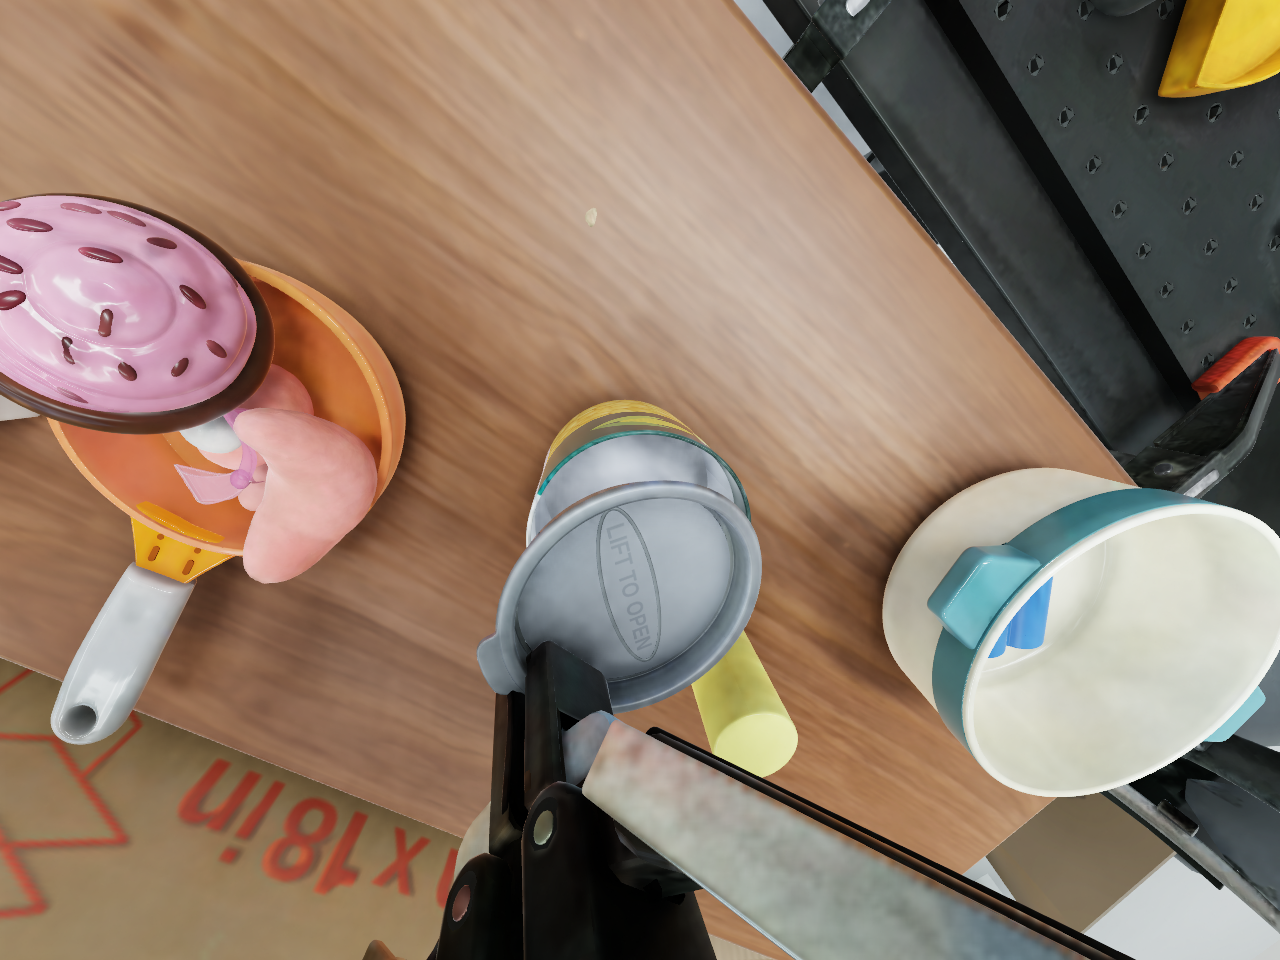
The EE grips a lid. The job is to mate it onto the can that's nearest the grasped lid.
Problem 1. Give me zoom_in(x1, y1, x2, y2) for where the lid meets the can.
zoom_in(380, 230, 890, 740)
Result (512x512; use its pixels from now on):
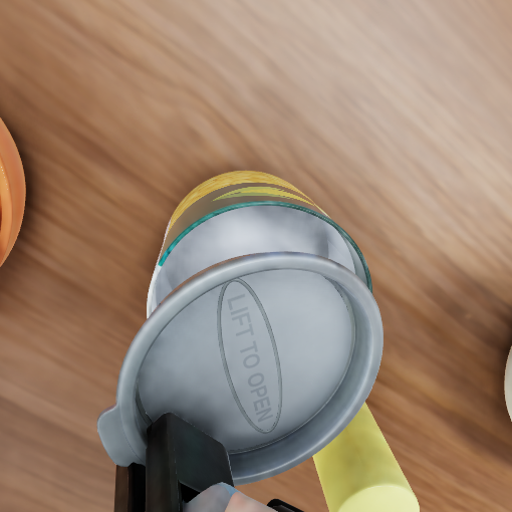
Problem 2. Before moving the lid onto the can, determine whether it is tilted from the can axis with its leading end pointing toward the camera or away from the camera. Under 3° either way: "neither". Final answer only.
Toward
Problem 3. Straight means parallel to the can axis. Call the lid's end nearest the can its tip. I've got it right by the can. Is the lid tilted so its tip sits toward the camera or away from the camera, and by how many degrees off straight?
Tip toward the camera, 7.5°
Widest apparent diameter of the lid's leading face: 241 px
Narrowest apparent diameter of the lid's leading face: 187 px
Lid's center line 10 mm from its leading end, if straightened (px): (255, 382)
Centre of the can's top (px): (262, 311)
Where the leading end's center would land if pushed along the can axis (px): (245, 329)
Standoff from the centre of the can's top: 16.4 mm
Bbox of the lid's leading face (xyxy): [129, 250, 356, 453]
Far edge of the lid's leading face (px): (268, 443)
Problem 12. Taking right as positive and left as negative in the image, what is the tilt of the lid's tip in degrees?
-10.9°
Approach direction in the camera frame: [-0.12, -0.31, 0.94]
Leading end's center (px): (251, 359)
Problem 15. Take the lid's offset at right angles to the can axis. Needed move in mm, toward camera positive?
4.2 mm
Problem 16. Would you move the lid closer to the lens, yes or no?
Yes
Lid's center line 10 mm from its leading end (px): (264, 384)
